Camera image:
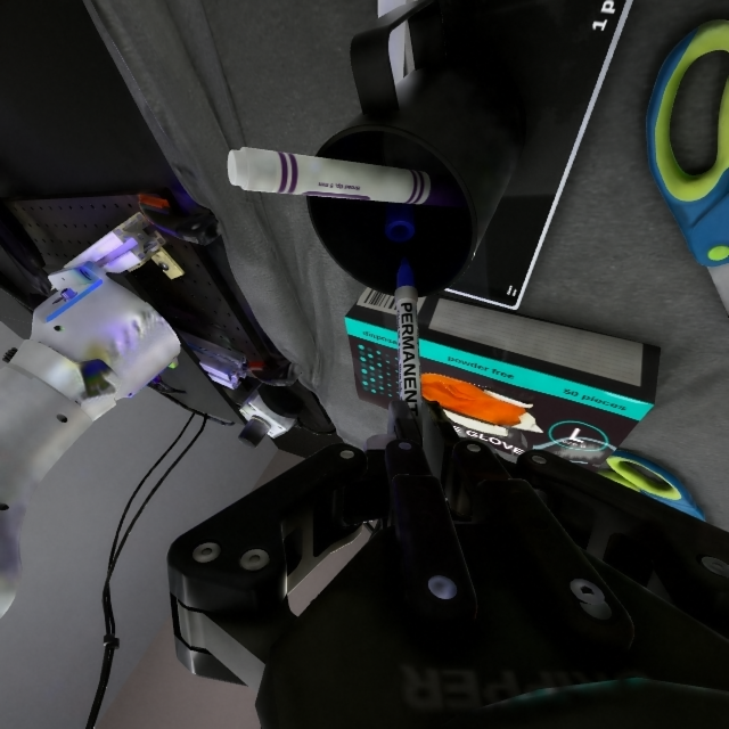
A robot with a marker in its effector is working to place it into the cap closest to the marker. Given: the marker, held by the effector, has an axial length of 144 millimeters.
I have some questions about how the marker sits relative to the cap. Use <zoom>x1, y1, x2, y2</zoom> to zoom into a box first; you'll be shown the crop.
<zoom>330, 190, 460, 320</zoom>
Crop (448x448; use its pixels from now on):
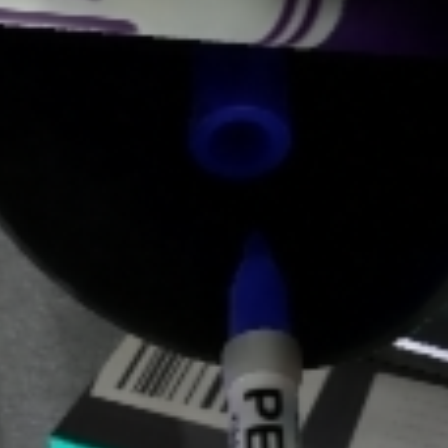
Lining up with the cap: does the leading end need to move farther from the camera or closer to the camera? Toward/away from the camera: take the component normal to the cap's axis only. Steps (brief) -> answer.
Leading end at (255, 233), cap at (239, 144)
Gap along the axis ≈ 15.7 mm
Pushed straight in, it lands at (253, 156)
Its miss has a component of 13.3 px farther from the camera
Scale that way ≈ 4.65 px/mm
Offset = 13.3 / 4.65 = 2.9 mm
Answer: Closer
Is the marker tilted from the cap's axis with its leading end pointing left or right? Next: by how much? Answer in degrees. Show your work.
Leading end at (255, 233)
30 mm back along its center line: (263, 393)
If it were straight, that would be at (259, 394)
The difference has a component of 3.9 px right
At about 6.96 px/mm, that's 3.9 / 6.96 = 0.6 mm
Its rear end leans asin(0.6 / 30) = 1° that way, so its leading end points left
Answer: Left, 1 degree
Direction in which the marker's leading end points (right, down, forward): [0.01, -0.89, 0.45]
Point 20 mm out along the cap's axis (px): (241, 243)
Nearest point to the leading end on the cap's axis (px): (241, 221)
